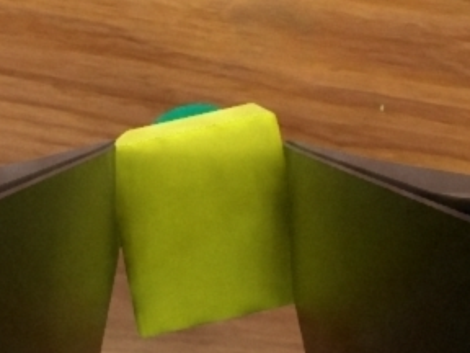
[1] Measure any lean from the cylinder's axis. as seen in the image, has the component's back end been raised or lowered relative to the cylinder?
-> it's been lowered.

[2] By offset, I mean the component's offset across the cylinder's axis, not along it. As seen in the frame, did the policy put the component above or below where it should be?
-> Below

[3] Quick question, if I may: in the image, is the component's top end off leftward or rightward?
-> It is off 2.9° leftward.

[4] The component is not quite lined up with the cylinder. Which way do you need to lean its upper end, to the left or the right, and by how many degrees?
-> To the right, 2.9°

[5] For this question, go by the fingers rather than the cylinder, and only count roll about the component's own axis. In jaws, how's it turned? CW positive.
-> -11.5°
